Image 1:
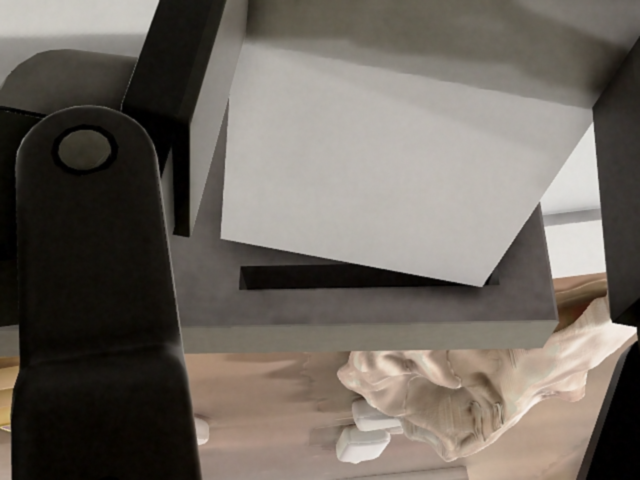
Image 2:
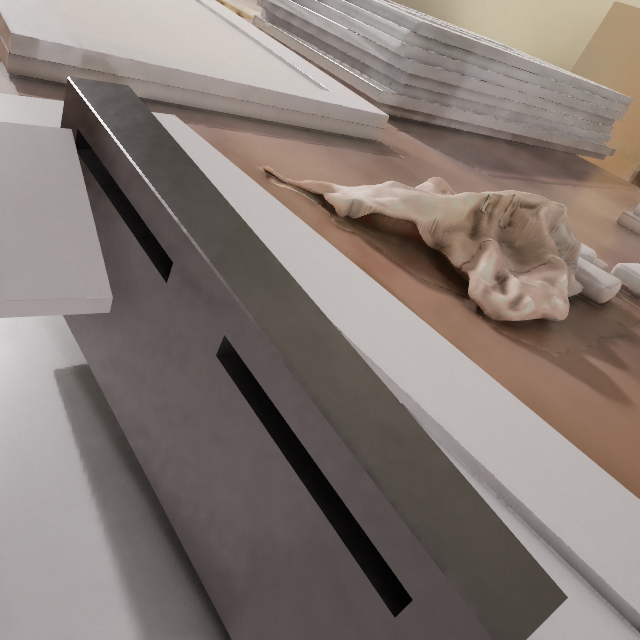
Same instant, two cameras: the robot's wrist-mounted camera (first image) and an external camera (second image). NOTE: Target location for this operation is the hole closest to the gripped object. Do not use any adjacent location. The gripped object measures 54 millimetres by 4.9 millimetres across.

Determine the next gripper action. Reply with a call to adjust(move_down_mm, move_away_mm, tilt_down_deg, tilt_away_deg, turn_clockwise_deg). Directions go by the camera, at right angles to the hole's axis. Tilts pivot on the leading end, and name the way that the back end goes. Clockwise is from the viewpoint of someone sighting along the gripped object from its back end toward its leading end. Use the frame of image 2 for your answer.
adjust(-2.9, 1.7, 2, -11, -8)
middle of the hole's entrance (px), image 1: (368, 275)
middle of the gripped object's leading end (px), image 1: (353, 253)
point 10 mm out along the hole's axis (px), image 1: (368, 254)
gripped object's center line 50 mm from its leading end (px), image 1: (414, 80)
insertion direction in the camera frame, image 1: [0.04, 0.47, 0.88]
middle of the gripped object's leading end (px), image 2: (88, 212)
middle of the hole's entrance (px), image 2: (118, 199)
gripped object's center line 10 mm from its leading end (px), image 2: (38, 210)
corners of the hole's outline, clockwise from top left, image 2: (77, 128), (173, 262), (166, 283), (74, 148)
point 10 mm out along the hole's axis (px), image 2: (74, 198)
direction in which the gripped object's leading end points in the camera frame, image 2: [0.85, -0.06, 0.52]
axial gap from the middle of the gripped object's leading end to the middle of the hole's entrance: 7.6 mm
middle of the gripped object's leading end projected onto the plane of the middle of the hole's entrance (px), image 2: (122, 212)
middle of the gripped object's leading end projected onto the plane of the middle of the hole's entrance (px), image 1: (353, 269)
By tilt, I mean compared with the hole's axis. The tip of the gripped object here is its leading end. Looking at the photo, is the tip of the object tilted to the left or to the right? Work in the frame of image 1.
To the left.
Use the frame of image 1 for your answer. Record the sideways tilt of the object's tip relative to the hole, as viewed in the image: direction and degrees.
Left, 10°
